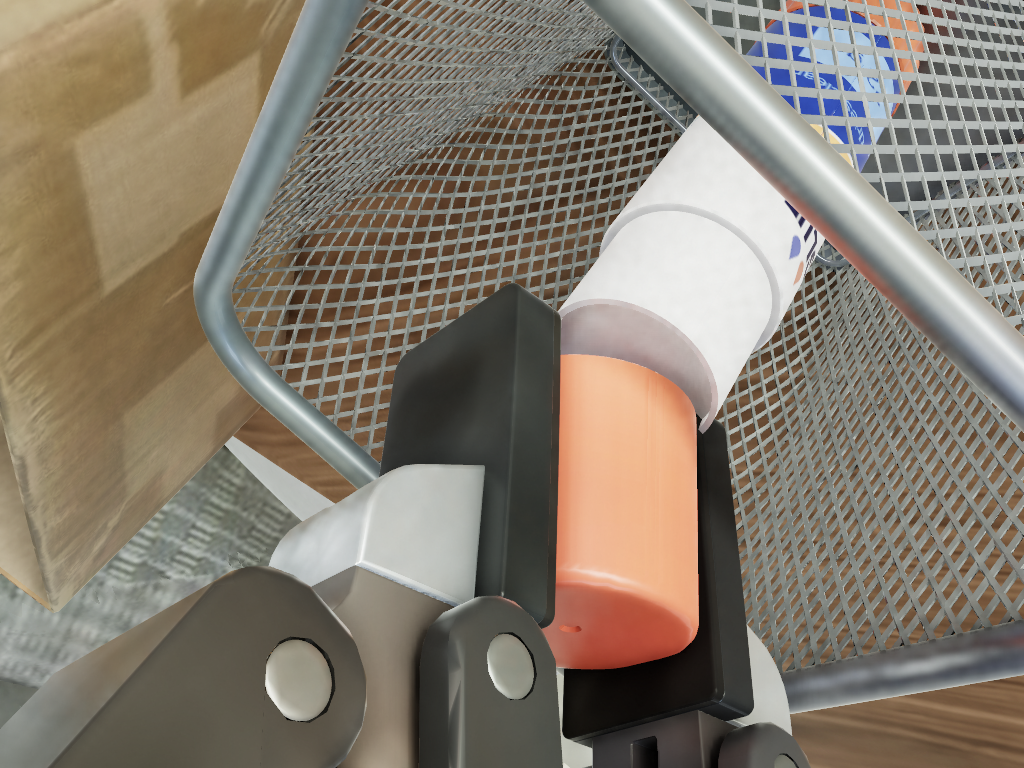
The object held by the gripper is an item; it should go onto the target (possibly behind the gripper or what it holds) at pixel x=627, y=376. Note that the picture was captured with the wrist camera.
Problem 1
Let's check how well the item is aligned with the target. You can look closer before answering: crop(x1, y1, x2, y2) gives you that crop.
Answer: crop(320, 228, 860, 768)
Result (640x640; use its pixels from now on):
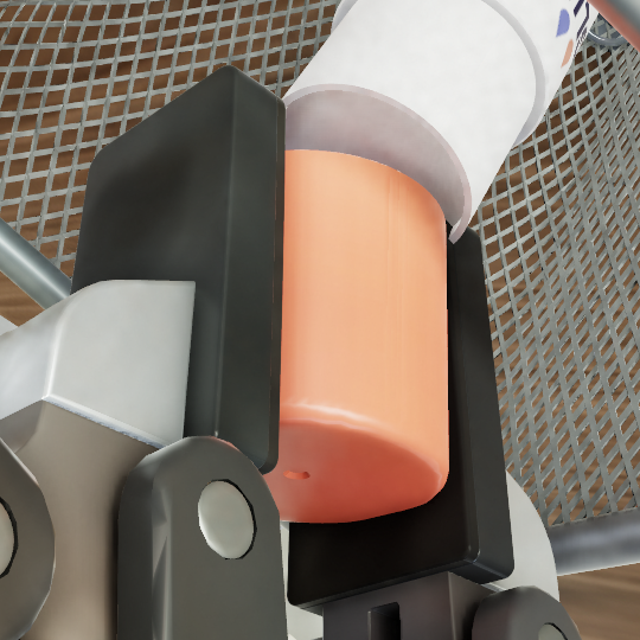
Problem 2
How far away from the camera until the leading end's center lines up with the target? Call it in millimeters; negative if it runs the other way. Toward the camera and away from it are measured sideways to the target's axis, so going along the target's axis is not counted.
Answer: -2
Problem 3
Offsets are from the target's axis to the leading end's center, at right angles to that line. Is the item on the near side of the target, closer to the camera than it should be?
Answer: No
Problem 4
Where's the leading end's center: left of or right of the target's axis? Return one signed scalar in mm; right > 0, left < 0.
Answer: -2
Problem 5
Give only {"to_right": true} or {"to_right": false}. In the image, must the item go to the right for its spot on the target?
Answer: {"to_right": true}
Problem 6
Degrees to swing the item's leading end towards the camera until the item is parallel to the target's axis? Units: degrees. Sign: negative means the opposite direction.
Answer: -2.3
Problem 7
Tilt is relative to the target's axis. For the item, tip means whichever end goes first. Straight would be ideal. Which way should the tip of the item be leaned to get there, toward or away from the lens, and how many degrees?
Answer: Away from the lens, 2.3°
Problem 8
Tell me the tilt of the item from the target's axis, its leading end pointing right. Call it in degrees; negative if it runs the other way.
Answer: -25.9
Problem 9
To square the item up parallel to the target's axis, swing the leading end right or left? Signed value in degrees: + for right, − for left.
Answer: 25.9
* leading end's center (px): [310, 226]
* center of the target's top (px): [364, 176]
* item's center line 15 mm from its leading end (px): [302, 363]
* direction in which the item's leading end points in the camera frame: [0.09, -0.83, 0.56]
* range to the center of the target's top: 12.0 cm
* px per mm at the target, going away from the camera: 6.5
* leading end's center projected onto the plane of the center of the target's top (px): [342, 178]
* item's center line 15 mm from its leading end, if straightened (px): [238, 332]
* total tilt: 26.0 degrees
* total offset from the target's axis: 3 mm
